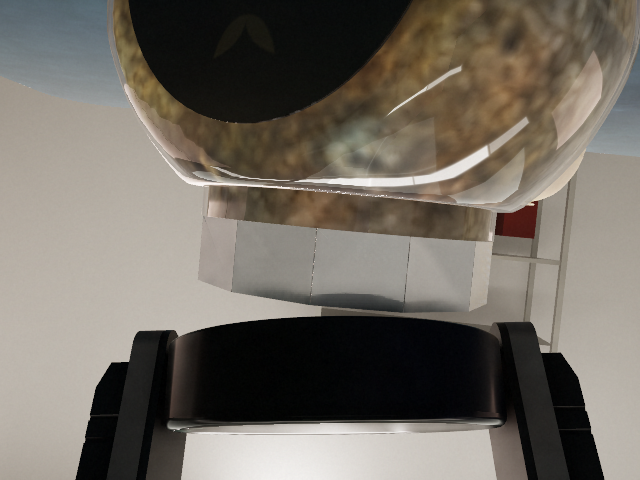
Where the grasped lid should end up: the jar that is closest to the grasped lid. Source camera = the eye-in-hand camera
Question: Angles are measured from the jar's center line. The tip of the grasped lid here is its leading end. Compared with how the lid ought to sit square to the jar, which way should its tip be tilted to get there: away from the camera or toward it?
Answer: Toward it

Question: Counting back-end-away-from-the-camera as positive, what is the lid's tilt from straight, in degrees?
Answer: -22 degrees

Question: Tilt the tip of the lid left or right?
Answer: Right

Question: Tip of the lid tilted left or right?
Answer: Left

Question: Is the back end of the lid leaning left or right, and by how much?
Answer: Right, 7°
